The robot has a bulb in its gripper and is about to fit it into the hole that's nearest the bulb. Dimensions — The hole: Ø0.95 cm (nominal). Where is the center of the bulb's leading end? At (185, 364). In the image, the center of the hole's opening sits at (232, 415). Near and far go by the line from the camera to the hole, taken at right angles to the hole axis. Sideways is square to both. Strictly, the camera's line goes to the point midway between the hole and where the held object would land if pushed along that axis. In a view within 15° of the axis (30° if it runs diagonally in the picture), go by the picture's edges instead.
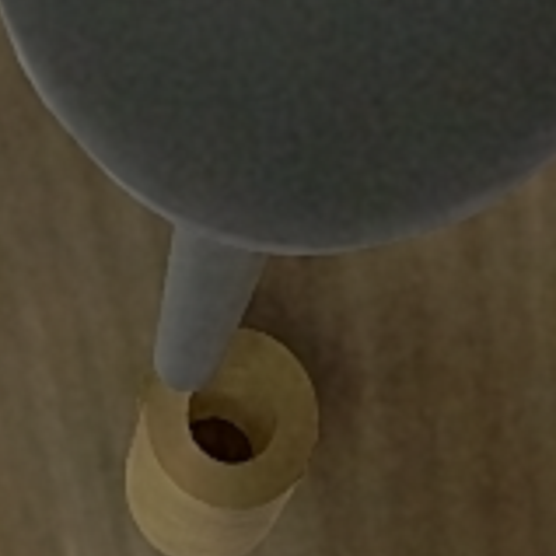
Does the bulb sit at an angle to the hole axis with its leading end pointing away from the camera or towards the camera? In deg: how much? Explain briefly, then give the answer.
Leading end at (185, 364)
50 mm back along its center line: (262, 86)
If it were straight, that would be at (251, 170)
The difference has a component of 85.1 px away from the camera
At about 11.81 px/mm, that's 85.1 / 11.81 = 7.2 mm
Its rear end leans asin(7.2 / 50) = 8° that way, so its leading end points towards the camera
So: towards, 8 degrees
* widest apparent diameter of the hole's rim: 97 px
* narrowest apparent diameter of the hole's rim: 90 px
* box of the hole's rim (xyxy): [186, 367, 278, 464]
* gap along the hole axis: 11.7 mm
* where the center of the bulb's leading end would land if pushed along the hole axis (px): (174, 398)
